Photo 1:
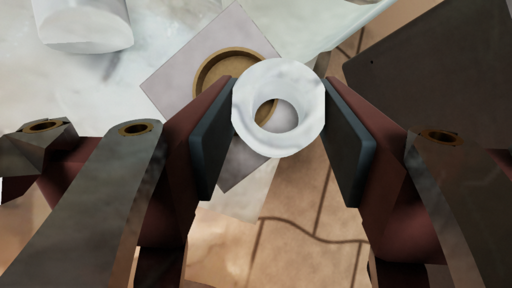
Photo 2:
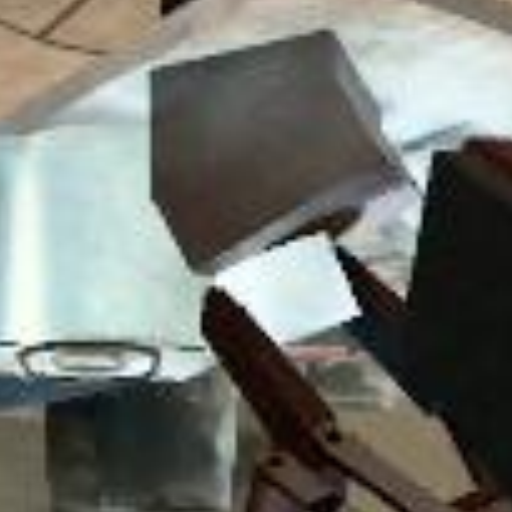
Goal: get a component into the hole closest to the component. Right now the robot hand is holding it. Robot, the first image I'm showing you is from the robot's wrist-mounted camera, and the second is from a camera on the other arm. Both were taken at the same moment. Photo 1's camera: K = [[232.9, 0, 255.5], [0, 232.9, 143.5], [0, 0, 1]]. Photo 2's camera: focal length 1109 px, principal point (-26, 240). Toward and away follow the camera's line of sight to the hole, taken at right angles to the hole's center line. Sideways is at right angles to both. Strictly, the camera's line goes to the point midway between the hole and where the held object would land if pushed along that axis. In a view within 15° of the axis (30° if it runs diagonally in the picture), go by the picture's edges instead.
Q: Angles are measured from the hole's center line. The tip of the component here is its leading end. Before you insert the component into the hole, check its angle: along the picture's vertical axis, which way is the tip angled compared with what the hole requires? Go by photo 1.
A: Down
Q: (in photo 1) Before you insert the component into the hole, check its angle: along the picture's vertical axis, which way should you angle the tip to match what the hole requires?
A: Up
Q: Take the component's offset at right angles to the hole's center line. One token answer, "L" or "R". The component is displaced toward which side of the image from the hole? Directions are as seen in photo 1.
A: R
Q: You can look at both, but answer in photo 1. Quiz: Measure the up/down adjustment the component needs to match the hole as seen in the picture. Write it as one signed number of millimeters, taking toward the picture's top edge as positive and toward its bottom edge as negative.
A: +14.5 mm
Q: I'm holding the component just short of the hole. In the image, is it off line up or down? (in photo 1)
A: down
